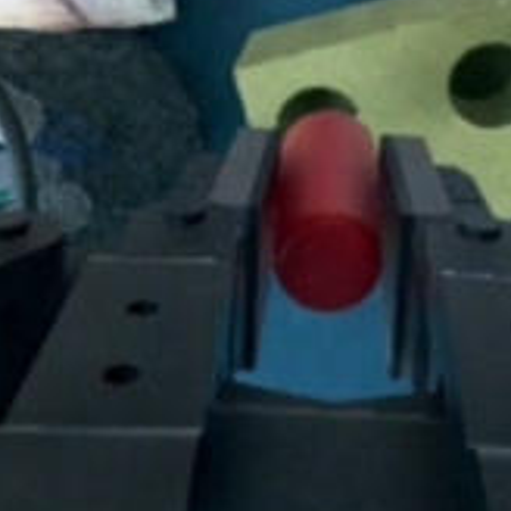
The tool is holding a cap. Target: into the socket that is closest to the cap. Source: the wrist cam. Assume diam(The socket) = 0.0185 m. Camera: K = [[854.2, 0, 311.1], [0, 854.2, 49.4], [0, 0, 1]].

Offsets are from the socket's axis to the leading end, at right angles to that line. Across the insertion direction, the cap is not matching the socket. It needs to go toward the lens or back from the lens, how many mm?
Back from the lens, 4 mm.
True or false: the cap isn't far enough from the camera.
True
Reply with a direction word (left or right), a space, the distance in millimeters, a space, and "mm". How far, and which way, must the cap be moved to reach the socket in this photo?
left 2 mm
